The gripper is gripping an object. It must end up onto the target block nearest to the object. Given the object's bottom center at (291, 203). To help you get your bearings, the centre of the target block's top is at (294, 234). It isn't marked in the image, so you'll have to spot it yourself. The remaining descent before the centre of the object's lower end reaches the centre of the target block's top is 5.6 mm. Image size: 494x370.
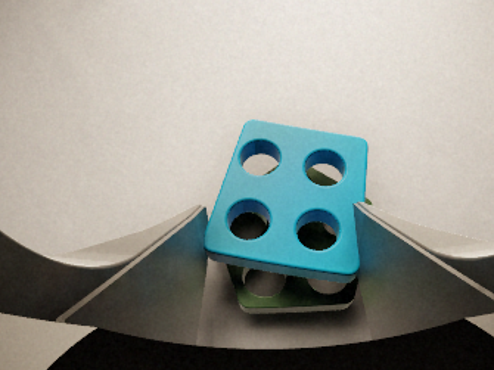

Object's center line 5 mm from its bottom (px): (291, 196)
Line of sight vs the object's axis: 25°
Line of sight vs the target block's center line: 21°
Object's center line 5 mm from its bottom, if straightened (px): (292, 196)
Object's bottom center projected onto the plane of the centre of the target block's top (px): (291, 210)
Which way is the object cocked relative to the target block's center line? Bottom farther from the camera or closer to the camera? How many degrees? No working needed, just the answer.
1° closer
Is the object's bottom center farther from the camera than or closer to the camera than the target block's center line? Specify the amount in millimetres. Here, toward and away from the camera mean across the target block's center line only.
7.8 mm farther
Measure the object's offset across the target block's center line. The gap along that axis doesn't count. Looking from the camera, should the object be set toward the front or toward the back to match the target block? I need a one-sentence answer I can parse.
It should be set toward the front.
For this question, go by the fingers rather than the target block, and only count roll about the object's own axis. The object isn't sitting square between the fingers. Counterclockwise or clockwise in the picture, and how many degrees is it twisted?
Clockwise, 12°
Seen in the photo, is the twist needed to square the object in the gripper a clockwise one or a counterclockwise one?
It's a counterclockwise twist.
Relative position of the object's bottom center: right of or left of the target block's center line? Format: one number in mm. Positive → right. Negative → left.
-1.5
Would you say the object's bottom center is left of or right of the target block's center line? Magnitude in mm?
1.5 mm left
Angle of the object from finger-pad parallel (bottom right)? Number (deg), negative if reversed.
0
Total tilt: 1°
